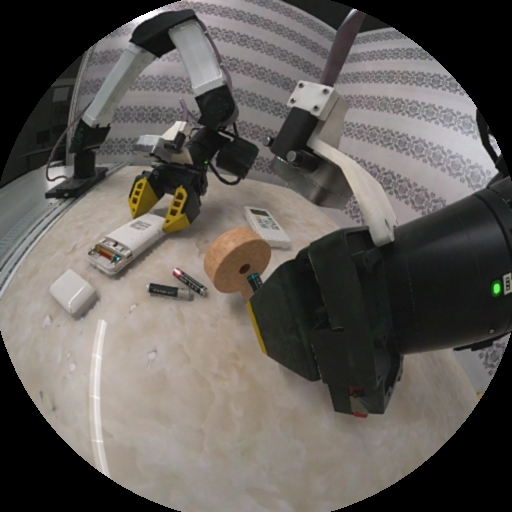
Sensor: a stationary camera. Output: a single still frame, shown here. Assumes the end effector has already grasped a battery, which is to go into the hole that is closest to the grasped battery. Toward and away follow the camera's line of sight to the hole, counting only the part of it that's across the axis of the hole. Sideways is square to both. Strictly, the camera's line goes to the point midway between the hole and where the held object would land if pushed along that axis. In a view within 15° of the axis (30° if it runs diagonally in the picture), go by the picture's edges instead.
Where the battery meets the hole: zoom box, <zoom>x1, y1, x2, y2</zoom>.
<zoom>200, 220, 300, 320</zoom>
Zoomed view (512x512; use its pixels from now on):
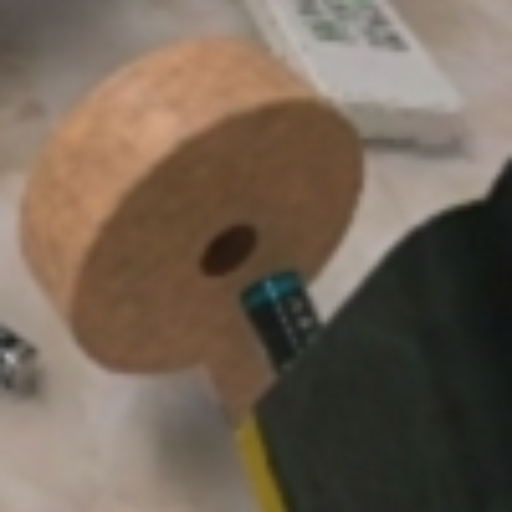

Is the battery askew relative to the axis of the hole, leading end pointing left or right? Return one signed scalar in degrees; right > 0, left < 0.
+17

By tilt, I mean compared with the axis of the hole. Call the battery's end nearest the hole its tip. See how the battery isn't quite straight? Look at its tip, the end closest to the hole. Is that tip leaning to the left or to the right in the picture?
Right

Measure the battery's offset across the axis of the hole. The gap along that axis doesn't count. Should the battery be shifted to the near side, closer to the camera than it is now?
Yes

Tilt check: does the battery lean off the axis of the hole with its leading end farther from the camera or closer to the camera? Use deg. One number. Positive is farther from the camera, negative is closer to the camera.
-19
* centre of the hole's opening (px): [229, 250]
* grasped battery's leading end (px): [266, 280]
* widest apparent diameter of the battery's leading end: 65 px
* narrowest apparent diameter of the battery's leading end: 12 px
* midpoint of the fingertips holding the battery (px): [342, 482]
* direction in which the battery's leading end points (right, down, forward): [-0.41, -0.87, 0.26]
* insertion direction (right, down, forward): [-0.59, -0.59, 0.55]
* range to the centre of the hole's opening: 14.7 cm
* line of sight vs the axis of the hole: 57°
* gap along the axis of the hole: 0.70 cm
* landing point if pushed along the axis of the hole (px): [241, 252]
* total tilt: 26°
